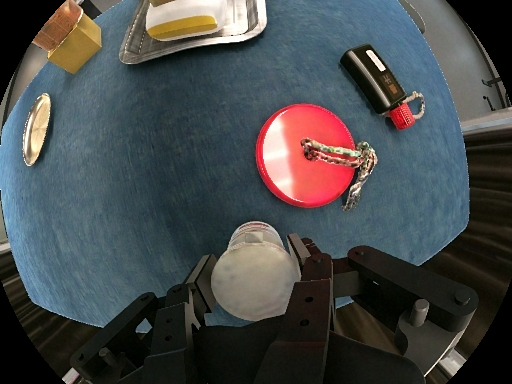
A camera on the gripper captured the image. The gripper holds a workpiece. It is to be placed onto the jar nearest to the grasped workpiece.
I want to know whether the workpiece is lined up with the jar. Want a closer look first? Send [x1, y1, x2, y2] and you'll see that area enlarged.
[190, 190, 320, 320]
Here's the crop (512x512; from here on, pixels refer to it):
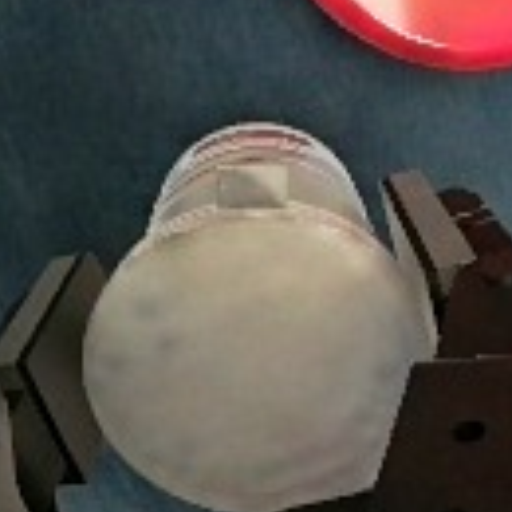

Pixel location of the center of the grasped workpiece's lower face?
(260,353)

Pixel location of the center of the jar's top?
(261,294)

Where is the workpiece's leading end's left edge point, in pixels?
(98,349)

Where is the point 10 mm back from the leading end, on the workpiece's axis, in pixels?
(257,383)

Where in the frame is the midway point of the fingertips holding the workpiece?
(247,277)

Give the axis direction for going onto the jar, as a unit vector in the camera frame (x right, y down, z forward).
[-0.01, -0.06, 1.00]

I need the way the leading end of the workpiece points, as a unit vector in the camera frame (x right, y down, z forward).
[0.04, 0.00, 1.00]

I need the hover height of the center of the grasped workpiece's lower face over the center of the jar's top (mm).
23.9 mm

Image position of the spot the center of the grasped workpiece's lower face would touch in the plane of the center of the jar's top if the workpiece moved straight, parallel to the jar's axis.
(258,289)

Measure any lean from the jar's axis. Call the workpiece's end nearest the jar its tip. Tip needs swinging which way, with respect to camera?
Toward the camera.

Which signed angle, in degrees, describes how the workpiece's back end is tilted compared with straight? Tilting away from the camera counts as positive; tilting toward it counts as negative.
-4°
